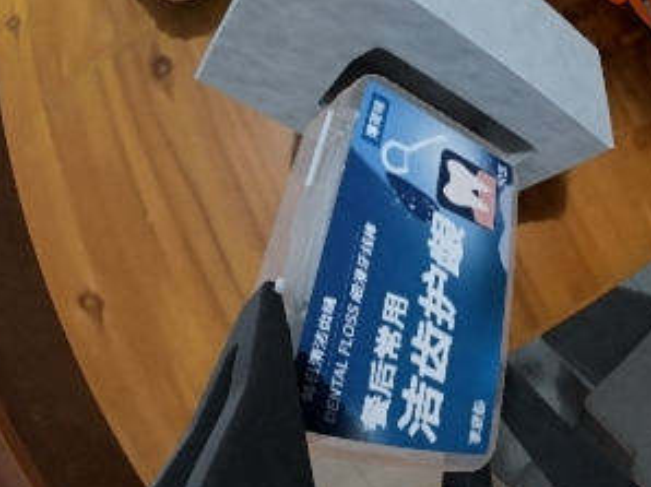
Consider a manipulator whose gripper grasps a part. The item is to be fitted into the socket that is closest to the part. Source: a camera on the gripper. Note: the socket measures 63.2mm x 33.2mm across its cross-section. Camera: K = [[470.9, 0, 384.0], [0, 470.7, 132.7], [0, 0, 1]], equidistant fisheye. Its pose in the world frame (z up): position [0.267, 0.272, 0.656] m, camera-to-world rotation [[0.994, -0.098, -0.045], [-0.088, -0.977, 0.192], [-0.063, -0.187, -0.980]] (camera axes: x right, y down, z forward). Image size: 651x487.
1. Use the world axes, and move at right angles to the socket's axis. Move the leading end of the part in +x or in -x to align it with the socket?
+x

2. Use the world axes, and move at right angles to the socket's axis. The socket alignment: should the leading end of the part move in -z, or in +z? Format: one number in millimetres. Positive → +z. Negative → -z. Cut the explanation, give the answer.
2.3

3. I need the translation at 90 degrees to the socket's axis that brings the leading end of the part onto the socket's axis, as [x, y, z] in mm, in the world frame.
[3.6, 0.2, 2.3]

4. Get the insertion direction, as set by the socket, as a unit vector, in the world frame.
[0.22, 0.88, -0.43]

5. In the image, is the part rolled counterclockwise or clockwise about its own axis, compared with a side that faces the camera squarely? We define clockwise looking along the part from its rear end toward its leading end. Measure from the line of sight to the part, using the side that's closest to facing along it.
Clockwise

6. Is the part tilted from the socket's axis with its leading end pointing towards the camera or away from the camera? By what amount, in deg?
0°

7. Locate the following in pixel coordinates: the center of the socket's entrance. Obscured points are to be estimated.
[429, 126]

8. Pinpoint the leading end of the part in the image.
[416, 134]

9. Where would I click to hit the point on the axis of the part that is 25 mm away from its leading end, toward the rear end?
[404, 209]

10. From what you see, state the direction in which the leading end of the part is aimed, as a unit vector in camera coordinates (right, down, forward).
[0.17, -0.80, 0.57]

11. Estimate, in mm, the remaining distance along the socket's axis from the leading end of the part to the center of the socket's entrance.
1.6 mm

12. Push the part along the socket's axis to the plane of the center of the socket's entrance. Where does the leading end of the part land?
[417, 130]
